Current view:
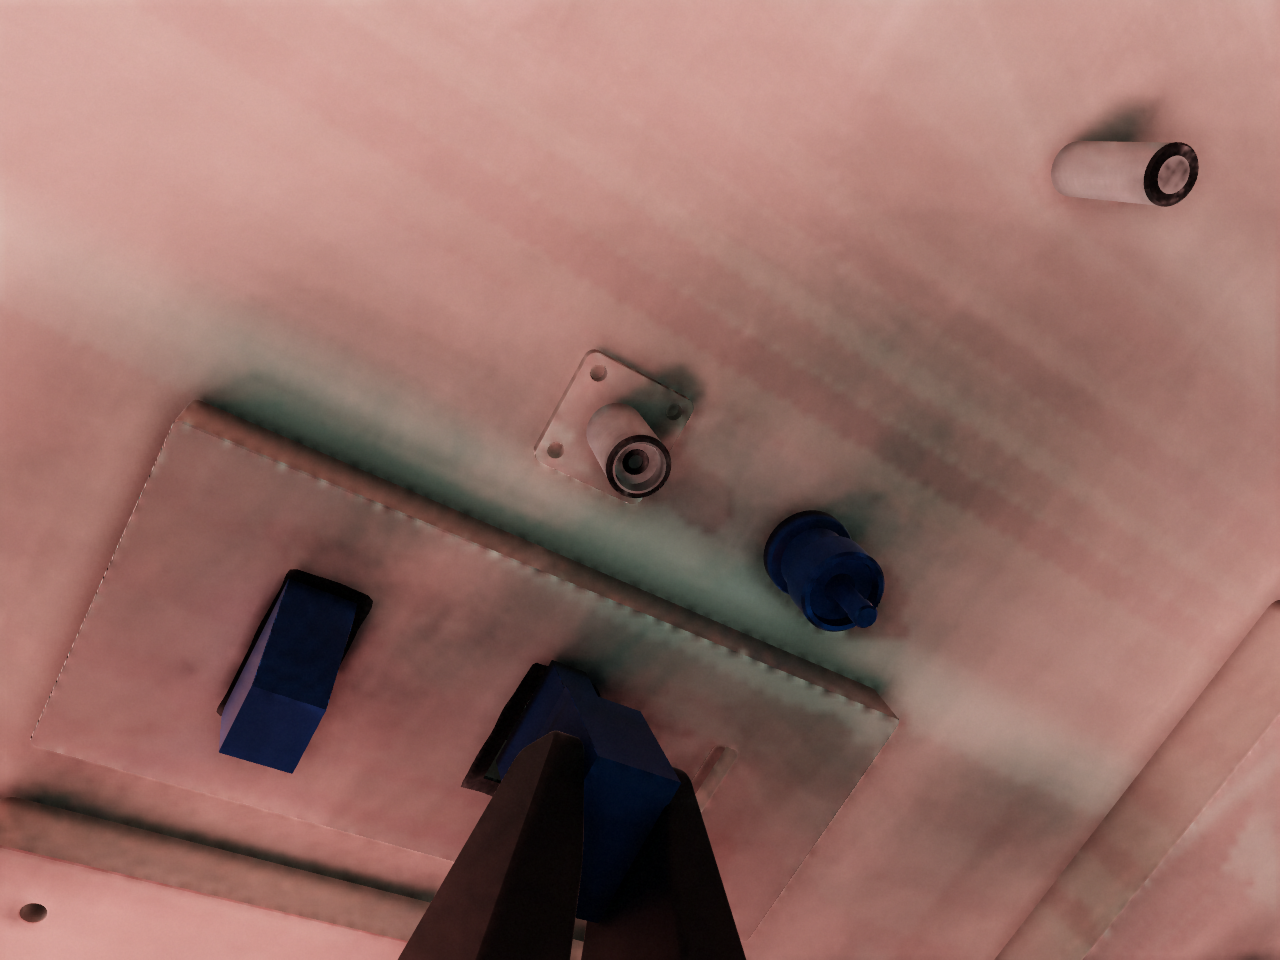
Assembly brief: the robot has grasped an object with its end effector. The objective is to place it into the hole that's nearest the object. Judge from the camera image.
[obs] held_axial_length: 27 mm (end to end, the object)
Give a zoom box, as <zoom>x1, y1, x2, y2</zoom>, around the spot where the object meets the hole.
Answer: <zoom>350, 560, 740, 950</zoom>
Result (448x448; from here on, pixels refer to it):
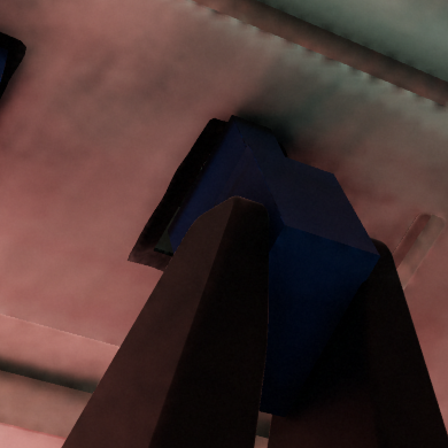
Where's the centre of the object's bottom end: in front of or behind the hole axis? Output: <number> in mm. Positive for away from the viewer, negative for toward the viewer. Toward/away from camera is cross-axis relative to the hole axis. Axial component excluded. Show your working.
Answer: Leading end at (229, 183), hole at (219, 205)
Gap along the axis ≈ 1.0 mm
Pushed straight in, it lands at (228, 178)
Its miss has a component of 23.8 px toward the viewer
Scale that way ≈ 6.45 px/mm
Offset = 23.8 / 6.45 = 3.7 mm
Final answer: -3.7
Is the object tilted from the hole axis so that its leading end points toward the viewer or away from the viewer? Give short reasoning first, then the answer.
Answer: If it were straight, the object would be seen about 36° from end-on
It's seen about 35° from end-on
Its back end leans 36 - 35 = 1° toward the viewer, so its leading end points away from the viewer
Final answer: Away
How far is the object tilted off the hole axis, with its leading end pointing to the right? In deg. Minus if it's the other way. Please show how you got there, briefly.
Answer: Leading end at (229, 183)
20 mm back along its center line: (268, 282)
If it were straight, that would be at (253, 291)
The difference has a component of 16.2 px to the right
At about 9.23 px/mm, that's 16.2 / 9.23 = 1.8 mm
Its back end leans asin(1.8 / 20) = 5° that way, so its leading end points to the left
Final answer: -5
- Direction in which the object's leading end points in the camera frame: [-0.30, -0.30, 0.90]
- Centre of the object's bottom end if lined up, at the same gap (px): (220, 210)
